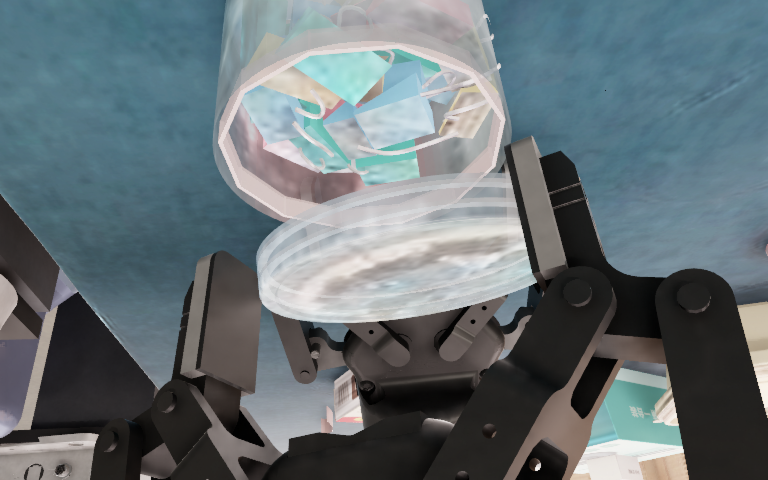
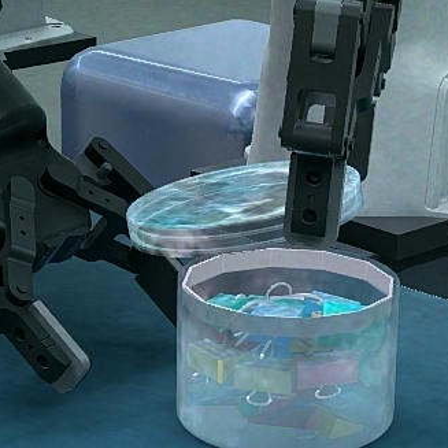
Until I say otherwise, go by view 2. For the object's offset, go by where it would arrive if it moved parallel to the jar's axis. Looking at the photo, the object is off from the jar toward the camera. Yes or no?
Yes
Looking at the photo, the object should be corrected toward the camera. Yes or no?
No
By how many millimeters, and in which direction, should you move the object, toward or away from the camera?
4.0 mm away from the camera
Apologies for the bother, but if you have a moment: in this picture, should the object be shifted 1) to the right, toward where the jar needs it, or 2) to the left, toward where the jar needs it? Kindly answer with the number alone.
1
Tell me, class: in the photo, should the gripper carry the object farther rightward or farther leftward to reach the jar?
It should carry it farther rightward.
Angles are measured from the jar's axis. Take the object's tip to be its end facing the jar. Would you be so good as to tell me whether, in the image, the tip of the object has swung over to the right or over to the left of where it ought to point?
It has swung 10.7° over to the right.
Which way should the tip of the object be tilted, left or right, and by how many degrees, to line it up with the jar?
Left, 10.7 degrees
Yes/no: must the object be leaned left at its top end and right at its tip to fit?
no
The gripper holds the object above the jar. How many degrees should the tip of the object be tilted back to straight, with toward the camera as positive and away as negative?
-2.3°
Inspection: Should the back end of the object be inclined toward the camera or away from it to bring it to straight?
The back end should be inclined 2.3° toward the camera.
